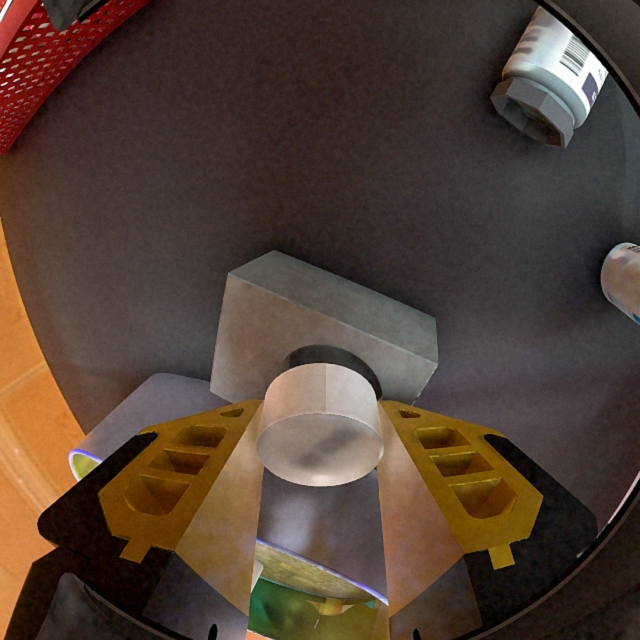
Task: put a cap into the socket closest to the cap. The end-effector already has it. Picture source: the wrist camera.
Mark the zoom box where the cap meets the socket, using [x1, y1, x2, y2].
[220, 320, 440, 540]
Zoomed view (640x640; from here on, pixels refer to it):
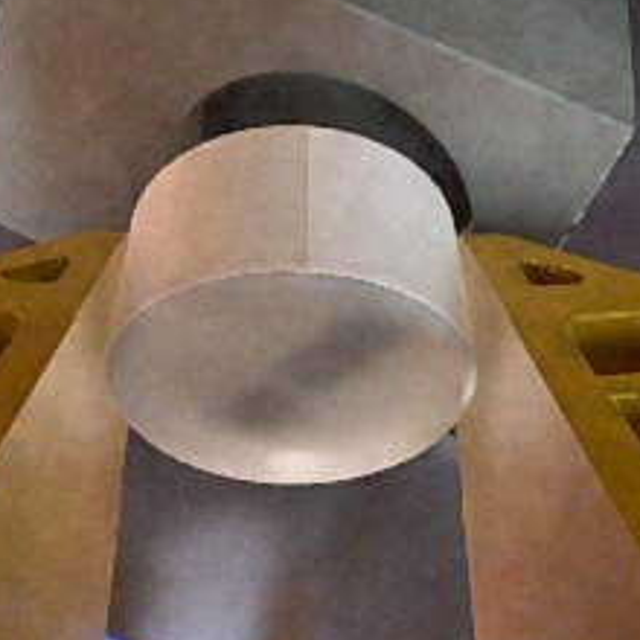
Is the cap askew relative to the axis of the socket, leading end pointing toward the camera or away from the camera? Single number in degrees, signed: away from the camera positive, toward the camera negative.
-1
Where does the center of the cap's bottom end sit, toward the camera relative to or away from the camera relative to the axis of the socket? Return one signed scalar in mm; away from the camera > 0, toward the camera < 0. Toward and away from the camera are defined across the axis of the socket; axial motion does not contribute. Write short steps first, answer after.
Leading end at (292, 248), socket at (312, 213)
Gap along the axis ≈ 7.2 mm
Pushed straight in, it lands at (310, 209)
Its miss has a component of 2.7 px toward the camera
Scale that way ≈ 6.75 px/mm
Offset = 2.7 / 6.75 = 0.4 mm
=> -0.4
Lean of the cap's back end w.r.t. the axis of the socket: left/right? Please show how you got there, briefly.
Leading end at (292, 248)
10 mm back along its center line: (291, 319)
If it were straight, that would be at (263, 308)
The difference has a component of 30.6 px right
At about 10.08 px/mm, that's 30.6 / 10.08 = 3.0 mm
Its back end leans asin(3.0 / 10) = 17° that way, so its leading end points left
=> Right
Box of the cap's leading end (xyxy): [131, 123, 453, 345]
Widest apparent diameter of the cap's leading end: 322 px
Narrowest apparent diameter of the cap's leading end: 222 px
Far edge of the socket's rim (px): (264, 312)
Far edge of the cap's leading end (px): (246, 341)
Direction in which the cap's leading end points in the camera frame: [0.01, -0.51, 0.86]
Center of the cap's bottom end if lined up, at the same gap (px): (294, 252)
